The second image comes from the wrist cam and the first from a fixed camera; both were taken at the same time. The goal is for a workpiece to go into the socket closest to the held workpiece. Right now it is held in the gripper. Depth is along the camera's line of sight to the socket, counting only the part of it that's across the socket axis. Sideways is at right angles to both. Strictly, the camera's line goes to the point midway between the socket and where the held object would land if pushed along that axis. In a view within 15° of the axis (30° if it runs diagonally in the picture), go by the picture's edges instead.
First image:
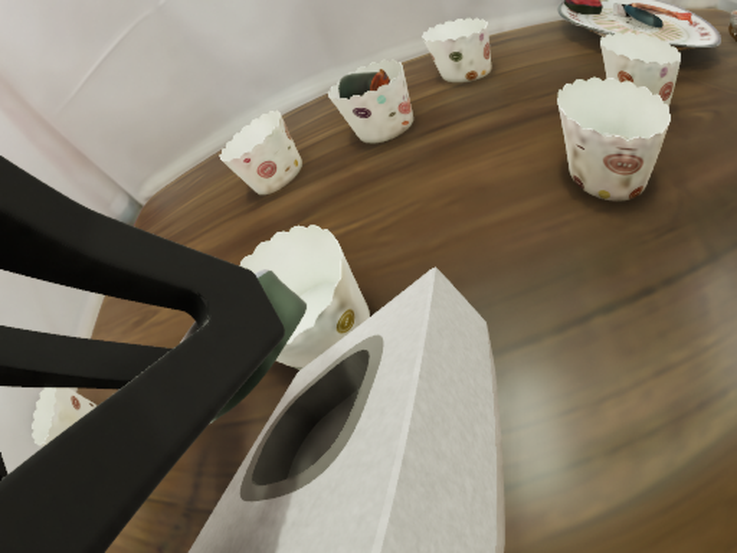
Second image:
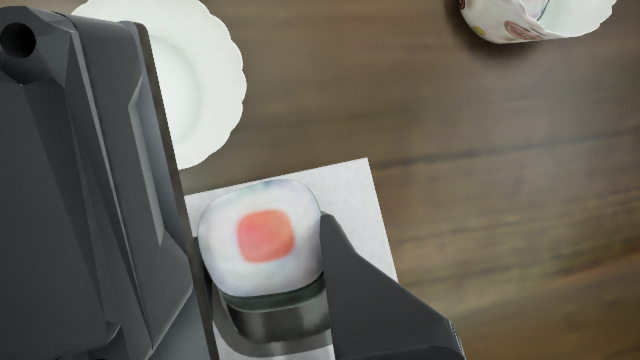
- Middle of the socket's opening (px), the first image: (308, 417)
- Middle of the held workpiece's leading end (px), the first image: (254, 367)
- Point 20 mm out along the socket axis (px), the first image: (241, 359)
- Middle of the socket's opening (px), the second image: (284, 280)
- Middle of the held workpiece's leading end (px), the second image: (271, 254)
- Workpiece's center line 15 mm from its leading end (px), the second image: (263, 233)
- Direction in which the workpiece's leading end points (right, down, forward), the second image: [0.08, 0.47, 0.88]
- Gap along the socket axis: 16.7 mm
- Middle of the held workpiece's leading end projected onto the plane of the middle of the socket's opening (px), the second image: (281, 276)
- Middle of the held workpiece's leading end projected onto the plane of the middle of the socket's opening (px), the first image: (309, 414)
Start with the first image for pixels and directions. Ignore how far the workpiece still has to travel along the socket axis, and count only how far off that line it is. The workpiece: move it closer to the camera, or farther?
Closer
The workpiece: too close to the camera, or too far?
Too far
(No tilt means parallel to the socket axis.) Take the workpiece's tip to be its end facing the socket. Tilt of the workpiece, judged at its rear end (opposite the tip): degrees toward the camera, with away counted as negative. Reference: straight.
3°
